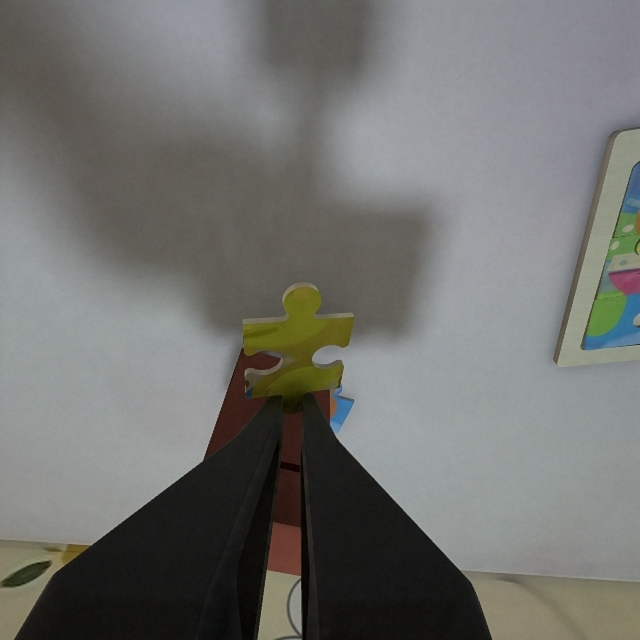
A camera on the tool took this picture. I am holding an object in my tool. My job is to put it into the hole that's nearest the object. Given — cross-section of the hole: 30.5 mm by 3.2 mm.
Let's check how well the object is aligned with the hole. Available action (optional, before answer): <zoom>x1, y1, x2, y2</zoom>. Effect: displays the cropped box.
<zoom>150, 220, 490, 560</zoom>
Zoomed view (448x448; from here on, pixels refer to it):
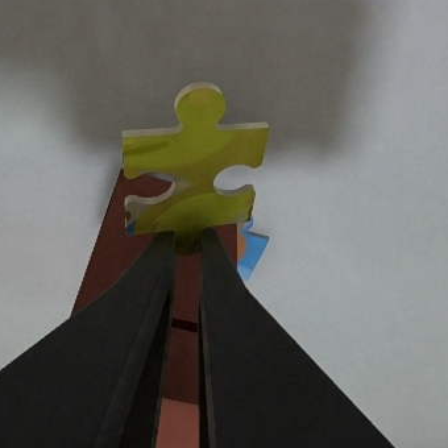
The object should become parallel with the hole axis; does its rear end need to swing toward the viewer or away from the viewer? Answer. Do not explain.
Away
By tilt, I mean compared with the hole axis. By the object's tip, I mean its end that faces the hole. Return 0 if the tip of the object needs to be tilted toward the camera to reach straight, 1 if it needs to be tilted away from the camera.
0
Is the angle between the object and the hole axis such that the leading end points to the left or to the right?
Right
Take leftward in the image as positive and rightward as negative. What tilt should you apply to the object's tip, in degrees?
11°
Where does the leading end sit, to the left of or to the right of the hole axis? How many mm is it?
Left, 1.5 mm
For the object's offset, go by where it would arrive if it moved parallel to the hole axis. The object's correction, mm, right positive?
1.5 mm
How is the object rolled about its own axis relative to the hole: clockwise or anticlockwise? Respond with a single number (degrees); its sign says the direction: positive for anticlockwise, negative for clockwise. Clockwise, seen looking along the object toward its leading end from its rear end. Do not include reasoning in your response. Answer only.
16
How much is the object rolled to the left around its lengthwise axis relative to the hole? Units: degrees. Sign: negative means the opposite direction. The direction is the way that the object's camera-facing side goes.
-16
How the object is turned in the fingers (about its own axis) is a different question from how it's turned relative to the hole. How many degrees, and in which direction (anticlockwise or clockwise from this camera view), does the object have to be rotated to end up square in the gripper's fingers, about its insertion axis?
13°, clockwise
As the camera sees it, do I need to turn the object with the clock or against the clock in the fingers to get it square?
with
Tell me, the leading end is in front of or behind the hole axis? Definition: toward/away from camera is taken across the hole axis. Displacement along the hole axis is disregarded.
In front
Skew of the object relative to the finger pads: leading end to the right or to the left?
Left
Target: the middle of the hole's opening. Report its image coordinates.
x=164, y=320
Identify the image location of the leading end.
x=187, y=252
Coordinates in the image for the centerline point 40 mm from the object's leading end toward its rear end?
x=198, y=127
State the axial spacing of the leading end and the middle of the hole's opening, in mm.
33.3 mm
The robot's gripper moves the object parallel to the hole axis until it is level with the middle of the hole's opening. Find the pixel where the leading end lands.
x=154, y=330
